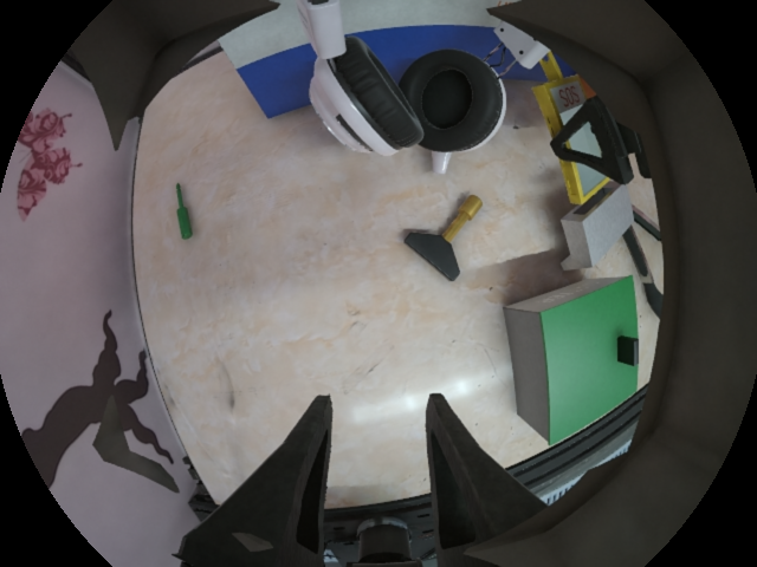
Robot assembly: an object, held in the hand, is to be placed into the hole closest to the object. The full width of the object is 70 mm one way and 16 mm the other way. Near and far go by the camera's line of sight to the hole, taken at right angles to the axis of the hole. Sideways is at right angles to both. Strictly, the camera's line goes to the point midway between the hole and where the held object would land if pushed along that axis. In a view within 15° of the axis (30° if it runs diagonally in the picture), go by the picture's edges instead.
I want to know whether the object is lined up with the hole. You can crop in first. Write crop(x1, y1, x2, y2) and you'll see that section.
crop(440, 50, 660, 270)
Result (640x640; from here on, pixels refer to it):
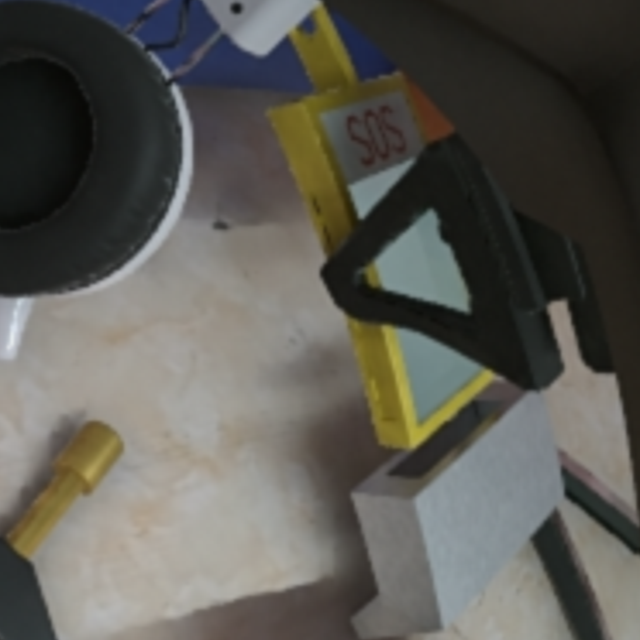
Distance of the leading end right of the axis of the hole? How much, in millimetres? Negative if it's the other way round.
-0.7
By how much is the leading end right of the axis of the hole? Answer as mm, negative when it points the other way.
-0.7
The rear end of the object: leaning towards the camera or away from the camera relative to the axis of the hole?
Towards
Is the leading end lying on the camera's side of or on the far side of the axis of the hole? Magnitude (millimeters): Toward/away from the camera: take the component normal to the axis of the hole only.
Unclear from this view: somewhere between 9.0 mm to the camera's side and 6.0 mm to the far side. A closer look or another angle would help.
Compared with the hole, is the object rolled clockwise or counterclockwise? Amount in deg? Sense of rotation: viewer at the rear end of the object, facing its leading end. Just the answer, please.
1° counterclockwise
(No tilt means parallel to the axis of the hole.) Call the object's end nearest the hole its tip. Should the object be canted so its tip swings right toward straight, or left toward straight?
Right
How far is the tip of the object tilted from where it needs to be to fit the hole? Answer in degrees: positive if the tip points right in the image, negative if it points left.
-5°
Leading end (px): (440, 409)
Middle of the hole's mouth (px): (449, 435)
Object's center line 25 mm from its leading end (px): (426, 345)
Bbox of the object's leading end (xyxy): [377, 375, 495, 451]
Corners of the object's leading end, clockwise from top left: (377, 445), (462, 375), (495, 378), (413, 451)
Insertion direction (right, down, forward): [0.51, 0.80, 0.31]
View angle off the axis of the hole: 70°
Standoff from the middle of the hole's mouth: 9.5 mm
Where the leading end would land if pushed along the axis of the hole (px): (447, 433)
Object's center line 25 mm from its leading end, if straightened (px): (420, 346)
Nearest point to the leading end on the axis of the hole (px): (443, 412)
